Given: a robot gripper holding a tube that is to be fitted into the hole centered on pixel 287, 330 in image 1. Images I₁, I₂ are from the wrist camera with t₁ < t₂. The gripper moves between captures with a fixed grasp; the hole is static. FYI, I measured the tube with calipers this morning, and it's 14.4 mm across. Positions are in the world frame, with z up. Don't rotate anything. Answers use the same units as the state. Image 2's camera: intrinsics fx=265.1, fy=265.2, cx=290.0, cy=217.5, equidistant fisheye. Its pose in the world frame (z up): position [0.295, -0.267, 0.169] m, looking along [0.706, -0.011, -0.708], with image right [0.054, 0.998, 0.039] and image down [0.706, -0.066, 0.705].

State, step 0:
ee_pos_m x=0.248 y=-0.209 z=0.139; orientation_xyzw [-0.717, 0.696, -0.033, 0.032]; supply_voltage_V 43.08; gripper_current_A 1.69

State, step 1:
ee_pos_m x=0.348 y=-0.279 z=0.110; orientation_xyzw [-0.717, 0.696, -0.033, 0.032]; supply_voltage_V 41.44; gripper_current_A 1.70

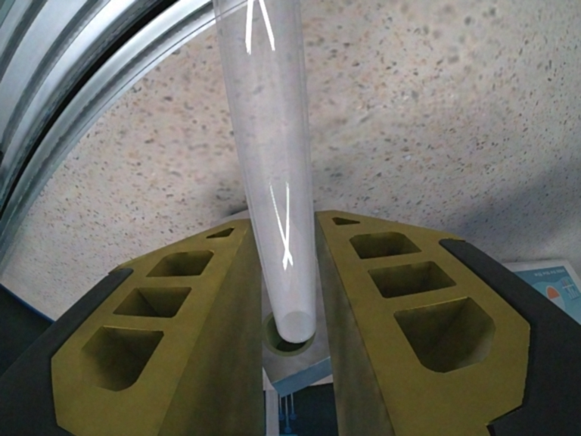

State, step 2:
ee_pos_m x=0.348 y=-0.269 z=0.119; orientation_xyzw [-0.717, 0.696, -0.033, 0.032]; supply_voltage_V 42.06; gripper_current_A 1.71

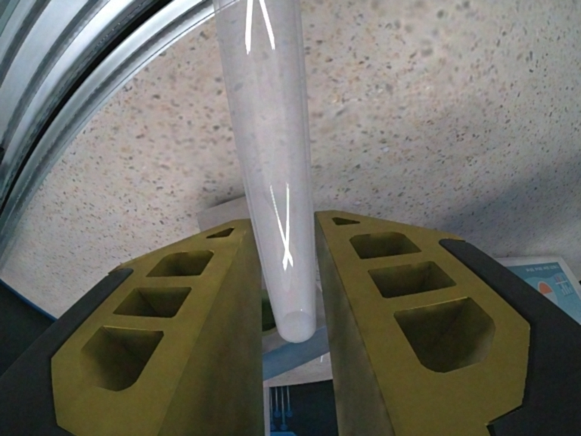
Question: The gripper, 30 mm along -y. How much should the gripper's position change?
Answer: x=0.000 y=-0.030 z=0.000
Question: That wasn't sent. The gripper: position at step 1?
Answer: x=0.348 y=-0.279 z=0.110
